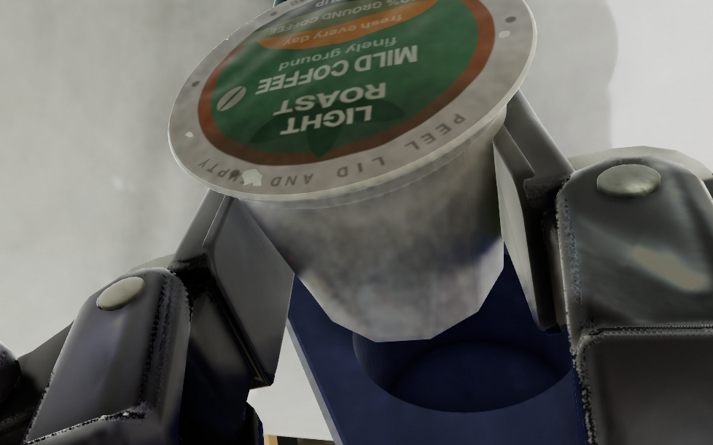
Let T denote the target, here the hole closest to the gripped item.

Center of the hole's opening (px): (463, 318)
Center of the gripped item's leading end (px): (405, 260)
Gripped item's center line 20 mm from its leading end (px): (381, 189)
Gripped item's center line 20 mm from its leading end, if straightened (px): (386, 169)
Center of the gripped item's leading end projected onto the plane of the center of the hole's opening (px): (413, 298)
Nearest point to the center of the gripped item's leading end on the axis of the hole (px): (457, 278)

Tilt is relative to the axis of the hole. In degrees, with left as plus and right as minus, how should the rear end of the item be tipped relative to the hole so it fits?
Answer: -4°

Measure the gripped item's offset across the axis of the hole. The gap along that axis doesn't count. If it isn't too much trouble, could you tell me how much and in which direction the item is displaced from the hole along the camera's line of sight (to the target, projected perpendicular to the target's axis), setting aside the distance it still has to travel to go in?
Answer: 8 mm away from the camera

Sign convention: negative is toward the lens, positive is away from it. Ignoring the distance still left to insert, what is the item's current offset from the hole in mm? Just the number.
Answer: 8

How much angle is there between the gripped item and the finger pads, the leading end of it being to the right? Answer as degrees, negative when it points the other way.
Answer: 0

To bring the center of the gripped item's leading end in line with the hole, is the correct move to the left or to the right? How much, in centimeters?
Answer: 0.9 cm right

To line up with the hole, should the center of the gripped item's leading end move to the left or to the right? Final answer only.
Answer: Right

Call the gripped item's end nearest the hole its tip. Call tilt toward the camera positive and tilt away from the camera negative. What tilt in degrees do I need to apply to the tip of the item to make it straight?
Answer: +15°

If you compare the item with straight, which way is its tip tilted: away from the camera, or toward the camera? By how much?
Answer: Away from the camera, 15 degrees
